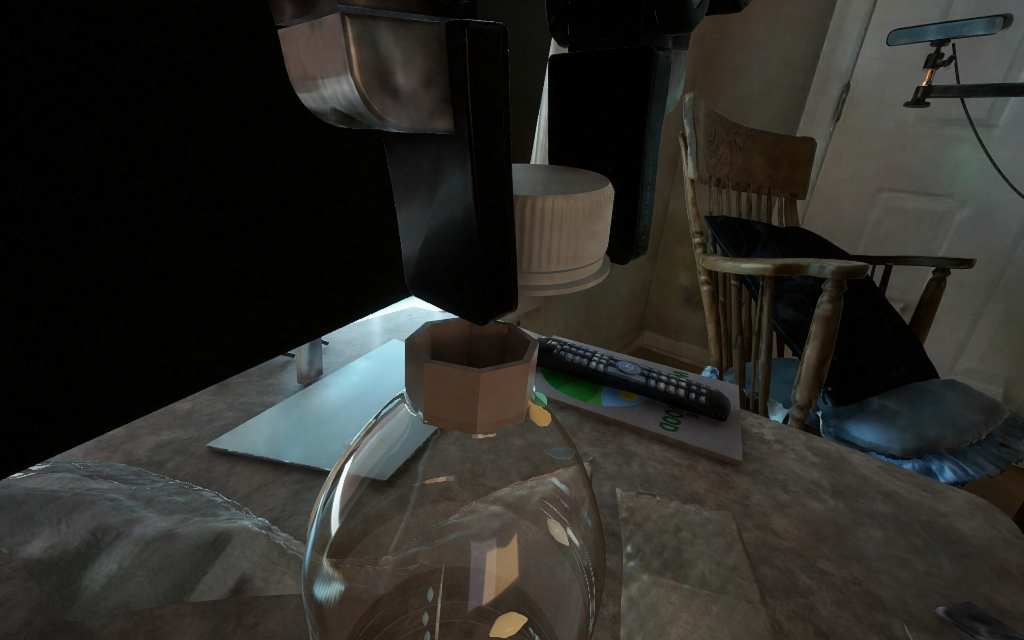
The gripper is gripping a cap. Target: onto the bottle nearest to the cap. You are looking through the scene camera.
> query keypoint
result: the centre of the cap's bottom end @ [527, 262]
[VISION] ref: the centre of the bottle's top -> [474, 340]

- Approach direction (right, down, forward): [-0.09, 0.93, 0.36]
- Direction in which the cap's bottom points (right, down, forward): [-0.02, 0.87, 0.49]
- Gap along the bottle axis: 14 mm
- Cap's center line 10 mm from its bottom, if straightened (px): [533, 208]
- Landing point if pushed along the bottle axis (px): [520, 327]
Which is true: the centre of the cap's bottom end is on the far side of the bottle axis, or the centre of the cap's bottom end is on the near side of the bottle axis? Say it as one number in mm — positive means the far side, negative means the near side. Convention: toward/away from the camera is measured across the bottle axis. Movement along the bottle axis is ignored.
8
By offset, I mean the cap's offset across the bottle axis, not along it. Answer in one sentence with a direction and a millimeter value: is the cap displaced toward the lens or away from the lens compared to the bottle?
It is displaced 8 mm away from the lens.
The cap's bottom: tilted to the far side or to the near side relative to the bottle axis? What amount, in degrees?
Far side, 8 degrees
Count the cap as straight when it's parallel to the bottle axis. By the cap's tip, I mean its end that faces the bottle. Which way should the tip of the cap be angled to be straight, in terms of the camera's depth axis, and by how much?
Toward the camera, 8°
